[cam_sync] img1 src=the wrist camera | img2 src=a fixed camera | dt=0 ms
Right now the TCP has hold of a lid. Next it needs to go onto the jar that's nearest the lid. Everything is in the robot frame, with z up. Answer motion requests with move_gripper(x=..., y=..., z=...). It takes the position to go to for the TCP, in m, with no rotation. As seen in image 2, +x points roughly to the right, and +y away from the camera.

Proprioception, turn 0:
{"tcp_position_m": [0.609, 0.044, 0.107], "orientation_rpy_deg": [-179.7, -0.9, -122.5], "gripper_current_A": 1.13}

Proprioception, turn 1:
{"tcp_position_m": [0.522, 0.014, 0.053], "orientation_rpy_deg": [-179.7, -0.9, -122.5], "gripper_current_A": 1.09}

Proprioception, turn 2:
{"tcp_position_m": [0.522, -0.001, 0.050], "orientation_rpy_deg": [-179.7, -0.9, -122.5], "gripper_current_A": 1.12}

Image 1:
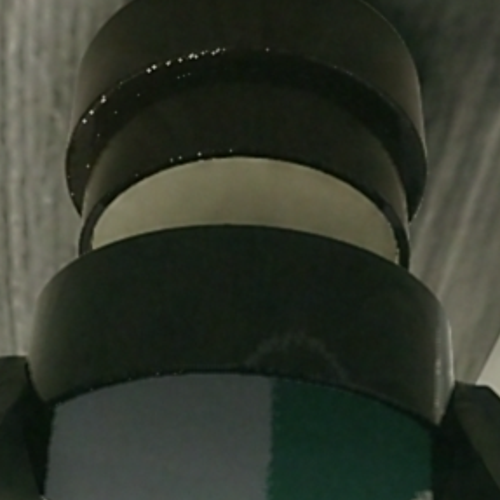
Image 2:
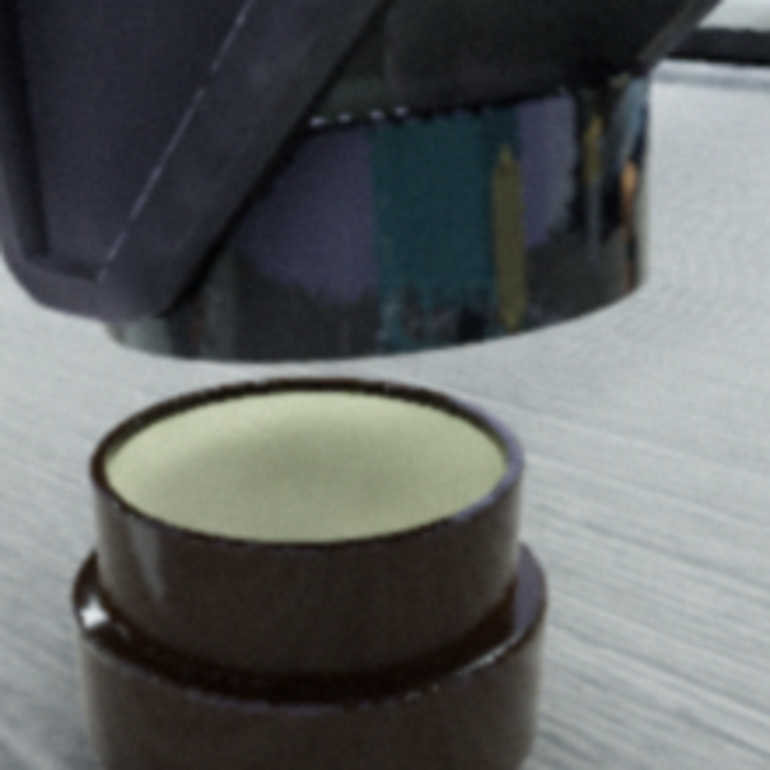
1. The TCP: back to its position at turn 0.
move_gripper(x=0.609, y=0.044, z=0.107)

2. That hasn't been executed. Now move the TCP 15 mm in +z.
move_gripper(x=0.522, y=-0.001, z=0.065)

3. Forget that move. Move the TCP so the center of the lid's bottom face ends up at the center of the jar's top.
move_gripper(x=0.516, y=0.003, z=0.034)
